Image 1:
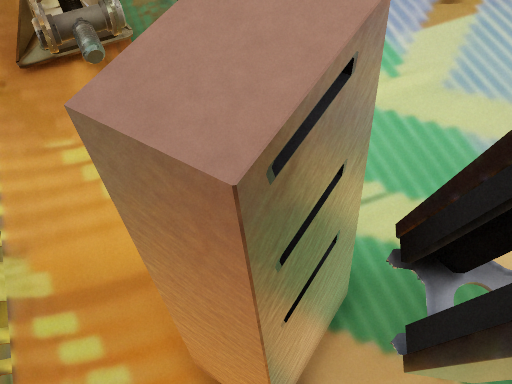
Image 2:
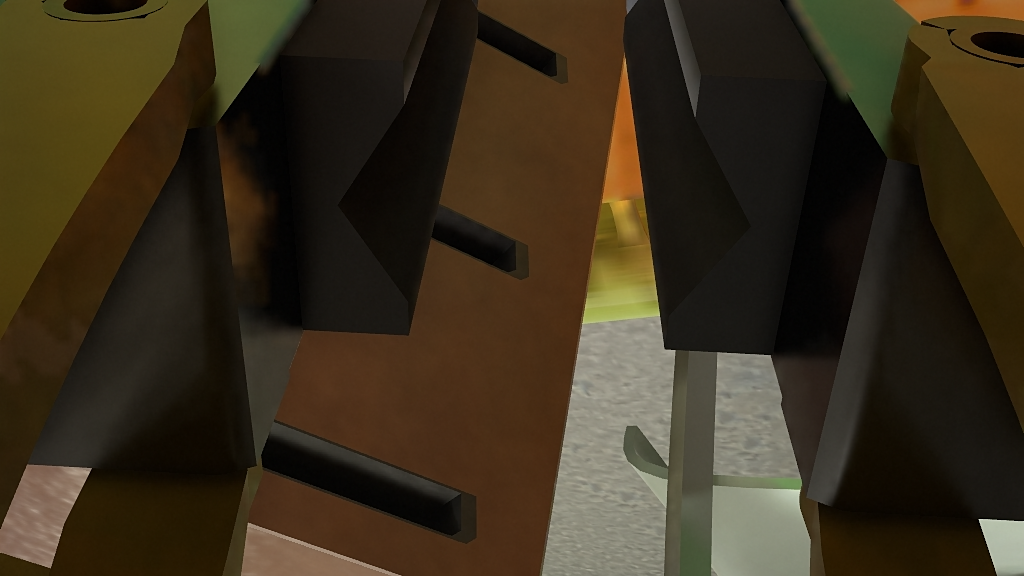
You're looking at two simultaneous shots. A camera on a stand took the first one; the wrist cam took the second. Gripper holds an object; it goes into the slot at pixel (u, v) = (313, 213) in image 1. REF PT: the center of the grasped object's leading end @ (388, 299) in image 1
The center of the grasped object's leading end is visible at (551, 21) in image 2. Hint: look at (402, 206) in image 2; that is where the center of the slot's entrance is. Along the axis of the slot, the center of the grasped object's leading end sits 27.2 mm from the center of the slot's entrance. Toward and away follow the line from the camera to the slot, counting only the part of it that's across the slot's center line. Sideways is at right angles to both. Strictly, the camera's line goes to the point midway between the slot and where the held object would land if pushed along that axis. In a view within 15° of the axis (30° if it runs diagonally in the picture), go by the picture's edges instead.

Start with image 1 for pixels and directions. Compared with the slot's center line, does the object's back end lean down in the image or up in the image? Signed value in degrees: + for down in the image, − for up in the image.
-22
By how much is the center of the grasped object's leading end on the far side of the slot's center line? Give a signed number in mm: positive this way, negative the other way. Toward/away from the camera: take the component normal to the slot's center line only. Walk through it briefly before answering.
Image 1: leading end at (388, 299), slot at (313, 213)
Image 2: leading end at (551, 21), slot at (402, 206)
Let g be the gap along the axis, d the offset away from image 1's camera, and s the offset downward in image 1
s ≈ 12.5 mm
In image 1 it looks 29.3 mm out along the axis: 0.97 g + 0.25 d - 0.01 s = 29.3
In image 2 it looks 0.3 mm across the axis (right is positive): -0.7 d + 0.71 s = 0.3
Solving: g = 27.2 mm, d = 12.2 mm
So: 12.2
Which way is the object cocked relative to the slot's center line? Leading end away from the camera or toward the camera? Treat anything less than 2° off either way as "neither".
Toward
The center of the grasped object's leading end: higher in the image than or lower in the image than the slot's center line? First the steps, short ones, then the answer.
Leading end at (388, 299), slot at (313, 213)
Gap along the axis ≈ 27.2 mm
Pushed straight in, it lands at (304, 256)
Its miss has a component of 43.0 px down in the image
Scale that way ≈ 3.44 px/mm
Offset = 43.0 / 3.44 = 12.5 mm
So: Lower
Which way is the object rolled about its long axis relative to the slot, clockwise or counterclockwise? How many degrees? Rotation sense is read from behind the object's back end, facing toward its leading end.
Counterclockwise, 5°
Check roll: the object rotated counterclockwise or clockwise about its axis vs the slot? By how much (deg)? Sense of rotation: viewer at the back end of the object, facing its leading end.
Counterclockwise, 5°
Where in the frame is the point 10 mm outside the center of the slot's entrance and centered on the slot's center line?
(345, 228)
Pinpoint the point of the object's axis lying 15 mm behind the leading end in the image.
(441, 303)
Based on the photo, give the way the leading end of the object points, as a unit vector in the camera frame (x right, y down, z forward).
[-1.00, -0.07, 0.02]
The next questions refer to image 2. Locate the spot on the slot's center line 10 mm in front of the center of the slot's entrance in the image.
(432, 168)
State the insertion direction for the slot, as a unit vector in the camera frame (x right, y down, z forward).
[-0.47, 0.43, 0.77]
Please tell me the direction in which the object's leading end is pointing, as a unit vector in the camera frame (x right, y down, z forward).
[-0.01, 0.64, 0.76]
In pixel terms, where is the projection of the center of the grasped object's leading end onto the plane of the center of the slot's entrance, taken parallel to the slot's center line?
(460, 135)
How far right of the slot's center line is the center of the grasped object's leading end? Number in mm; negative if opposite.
0.3
